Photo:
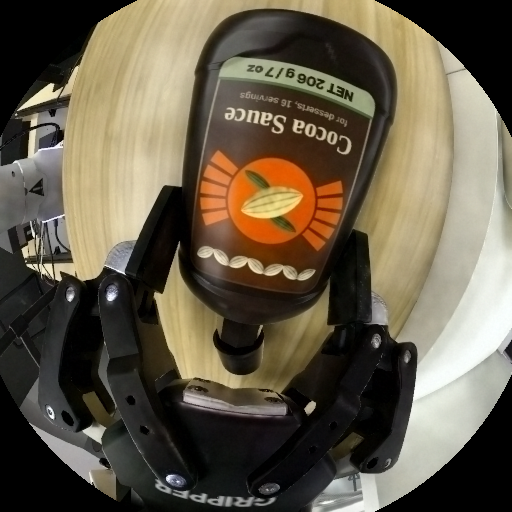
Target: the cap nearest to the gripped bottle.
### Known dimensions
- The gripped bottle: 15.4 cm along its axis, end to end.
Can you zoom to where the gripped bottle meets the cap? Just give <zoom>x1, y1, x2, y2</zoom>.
<zoom>120, 200, 370, 450</zoom>
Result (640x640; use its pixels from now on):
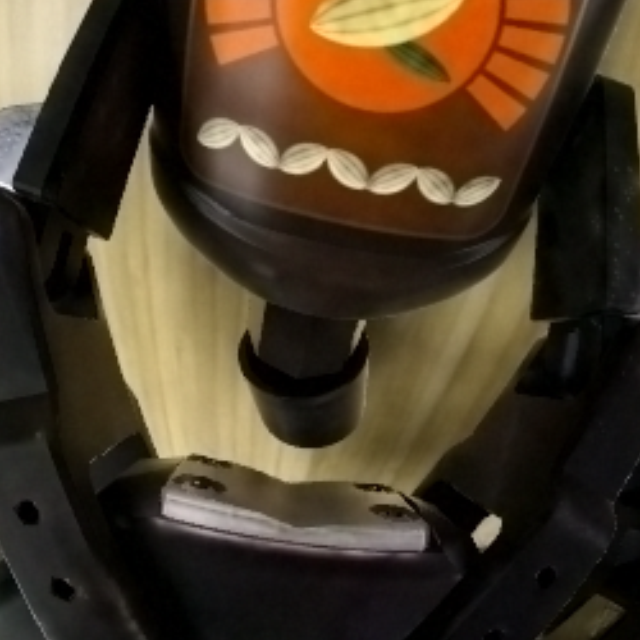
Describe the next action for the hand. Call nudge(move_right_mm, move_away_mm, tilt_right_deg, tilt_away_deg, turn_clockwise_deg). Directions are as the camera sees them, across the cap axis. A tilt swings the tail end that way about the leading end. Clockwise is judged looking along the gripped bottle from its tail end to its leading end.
nudge(-0.4, 0.0, -14, 5, 0)
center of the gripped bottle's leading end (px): x=302, y=334
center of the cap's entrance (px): x=302, y=346
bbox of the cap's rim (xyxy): [245, 307, 360, 391]
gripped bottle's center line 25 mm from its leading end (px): x=321, y=256
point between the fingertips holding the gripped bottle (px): x=380, y=11
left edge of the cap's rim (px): x=245, y=352
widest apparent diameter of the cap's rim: 115 px
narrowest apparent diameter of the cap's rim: 84 px
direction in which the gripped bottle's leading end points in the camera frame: [-0.21, 0.86, 0.46]
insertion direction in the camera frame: [0.04, 0.90, 0.43]
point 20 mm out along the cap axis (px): x=293, y=284
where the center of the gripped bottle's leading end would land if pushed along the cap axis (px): x=304, y=346
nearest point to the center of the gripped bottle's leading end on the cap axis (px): x=300, y=334
